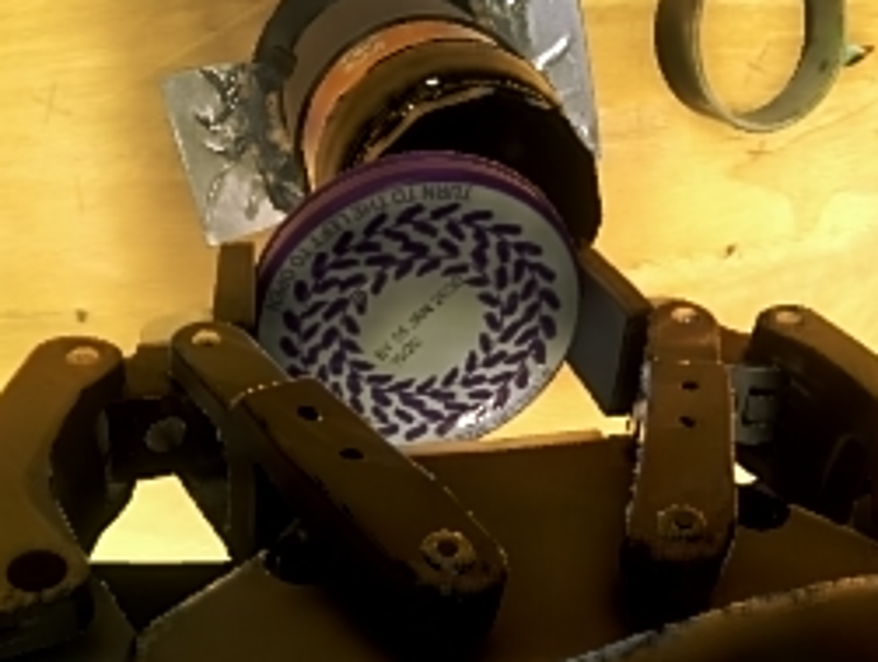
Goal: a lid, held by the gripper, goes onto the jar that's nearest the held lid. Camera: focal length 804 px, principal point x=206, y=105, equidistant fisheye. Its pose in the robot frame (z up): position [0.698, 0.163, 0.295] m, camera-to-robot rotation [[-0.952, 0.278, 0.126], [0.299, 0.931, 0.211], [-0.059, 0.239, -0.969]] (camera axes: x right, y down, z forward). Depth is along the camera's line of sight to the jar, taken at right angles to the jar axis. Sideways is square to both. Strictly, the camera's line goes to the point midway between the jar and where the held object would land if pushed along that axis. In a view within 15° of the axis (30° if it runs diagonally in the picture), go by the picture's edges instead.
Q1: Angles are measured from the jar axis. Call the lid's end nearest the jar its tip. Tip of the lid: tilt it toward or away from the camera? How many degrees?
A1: Away, 4°
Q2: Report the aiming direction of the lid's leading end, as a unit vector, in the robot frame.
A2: [-0.02, -0.07, -1.00]
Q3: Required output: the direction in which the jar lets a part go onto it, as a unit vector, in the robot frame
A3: [0.00, 0.00, -1.00]
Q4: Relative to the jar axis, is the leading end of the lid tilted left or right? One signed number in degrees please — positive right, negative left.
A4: 2
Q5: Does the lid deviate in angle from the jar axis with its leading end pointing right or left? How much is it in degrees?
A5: 2° right
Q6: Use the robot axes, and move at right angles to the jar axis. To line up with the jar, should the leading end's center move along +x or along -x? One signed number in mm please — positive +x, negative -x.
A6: -20.2
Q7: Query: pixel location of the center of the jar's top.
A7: x=481, y=225
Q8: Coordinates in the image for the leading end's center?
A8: x=415, y=306
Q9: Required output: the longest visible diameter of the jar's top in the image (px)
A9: 262
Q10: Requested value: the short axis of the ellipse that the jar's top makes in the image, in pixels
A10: 230
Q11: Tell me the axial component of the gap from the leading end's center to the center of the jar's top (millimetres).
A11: 22.6
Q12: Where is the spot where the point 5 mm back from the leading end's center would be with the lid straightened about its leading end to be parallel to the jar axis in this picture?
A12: x=419, y=319
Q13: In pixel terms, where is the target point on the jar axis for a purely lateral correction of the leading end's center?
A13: x=510, y=268
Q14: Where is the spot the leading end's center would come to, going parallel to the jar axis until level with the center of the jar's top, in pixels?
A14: x=397, y=259
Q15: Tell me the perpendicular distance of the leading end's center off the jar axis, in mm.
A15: 20.3
